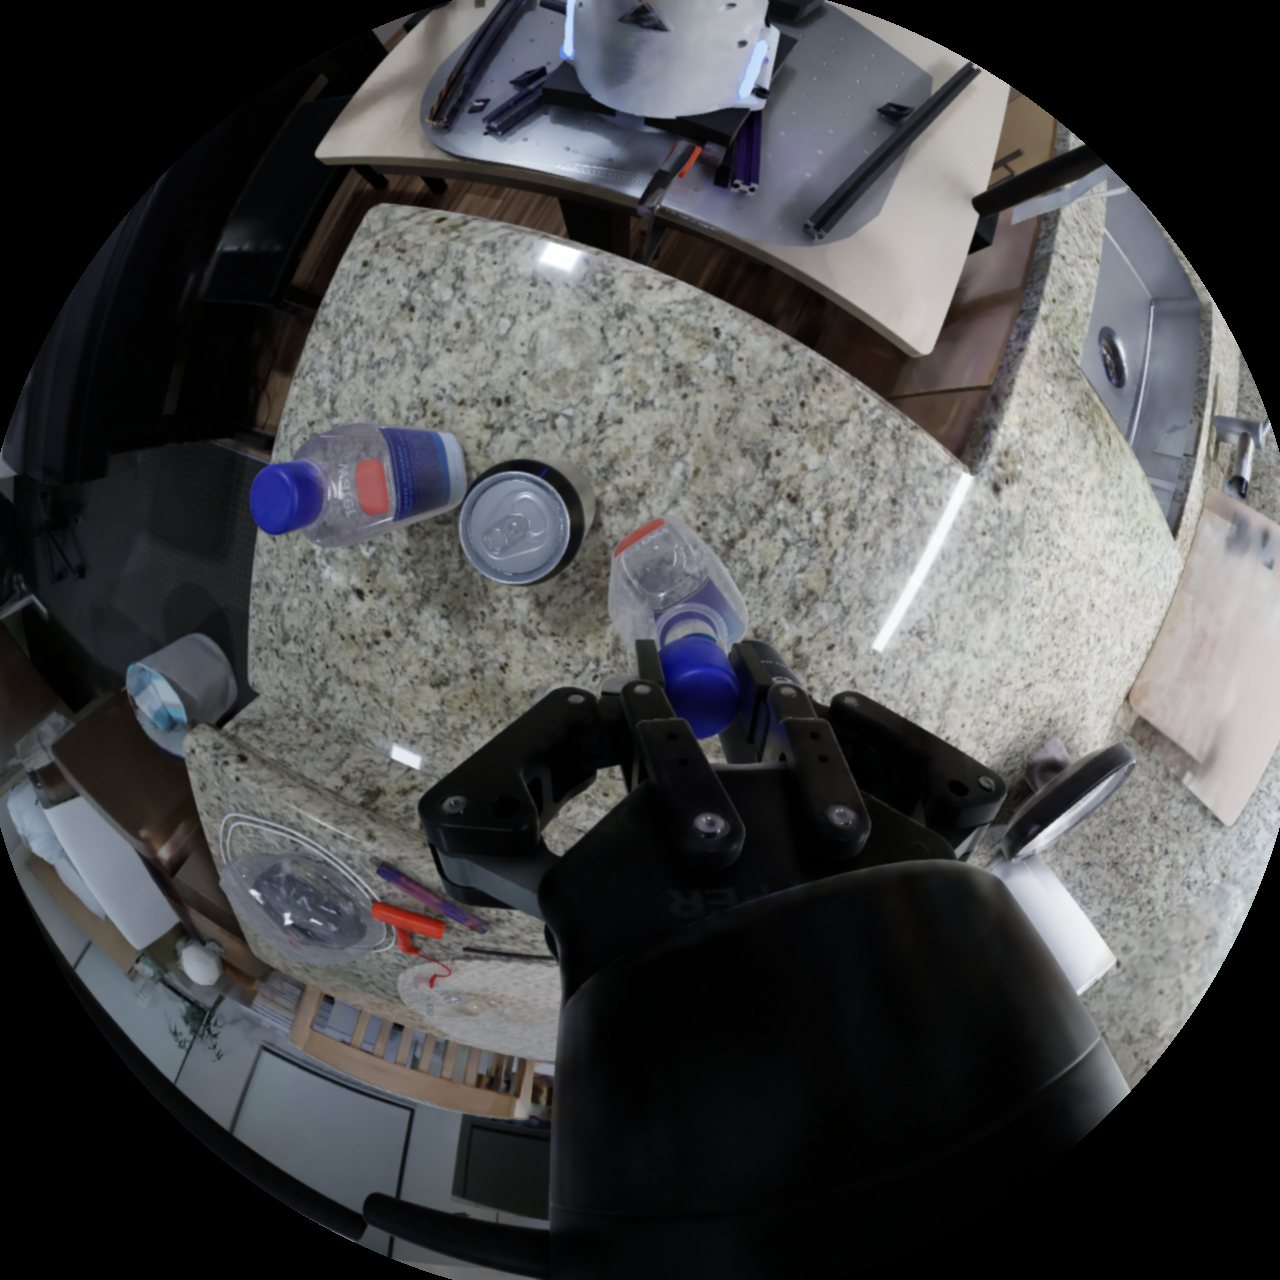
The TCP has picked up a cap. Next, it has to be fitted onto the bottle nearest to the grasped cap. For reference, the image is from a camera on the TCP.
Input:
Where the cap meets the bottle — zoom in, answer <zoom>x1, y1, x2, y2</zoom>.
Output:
<zoom>610, 580, 780, 750</zoom>
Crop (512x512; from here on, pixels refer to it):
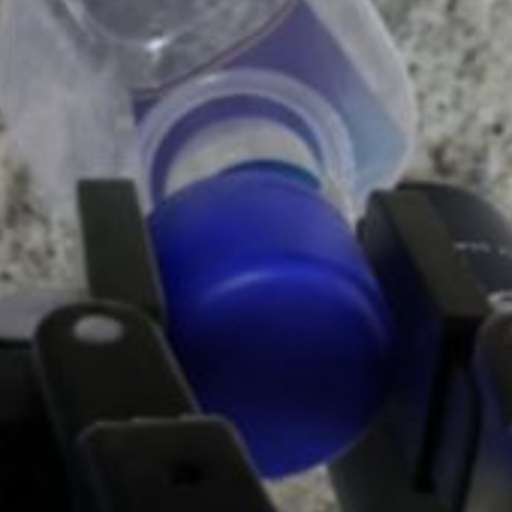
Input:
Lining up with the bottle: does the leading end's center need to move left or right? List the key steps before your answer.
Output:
Leading end at (239, 281), bottle at (259, 238)
Gap along the axis ≈ 5.9 mm
Pushed straight on, it lands at (233, 261)
Its miss has a component of 31.8 px left
Scale that way ≈ 7.82 px/mm
Offset = 31.8 / 7.82 = 4.1 mm
Answer: Right
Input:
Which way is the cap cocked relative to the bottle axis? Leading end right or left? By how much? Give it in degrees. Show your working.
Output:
Leading end at (239, 281)
20 mm back along its center line: (267, 366)
If it were straight, that would be at (264, 361)
The difference has a component of 2.1 px right
At about 8.95 px/mm, that's 2.1 / 8.95 = 0.2 mm
Its tail end leans asin(0.2 / 20) = 1° that way, so its leading end points left
Answer: 1 deg left
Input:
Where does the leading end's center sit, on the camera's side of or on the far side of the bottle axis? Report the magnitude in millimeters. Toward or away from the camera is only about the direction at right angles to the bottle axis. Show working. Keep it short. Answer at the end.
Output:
Leading end at (239, 281), bottle at (259, 238)
Gap along the axis ≈ 5.9 mm
Pushed straight on, it lands at (233, 261)
Its miss has a component of 13.3 px away from the camera
Scale that way ≈ 6.99 px/mm
Offset = 13.3 / 6.99 = 1.9 mm
Answer: 1.9 mm to the far side
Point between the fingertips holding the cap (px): (238, 253)
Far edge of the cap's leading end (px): (272, 378)
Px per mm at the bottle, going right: 7.8
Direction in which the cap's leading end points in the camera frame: [-0.06, -0.41, 0.91]
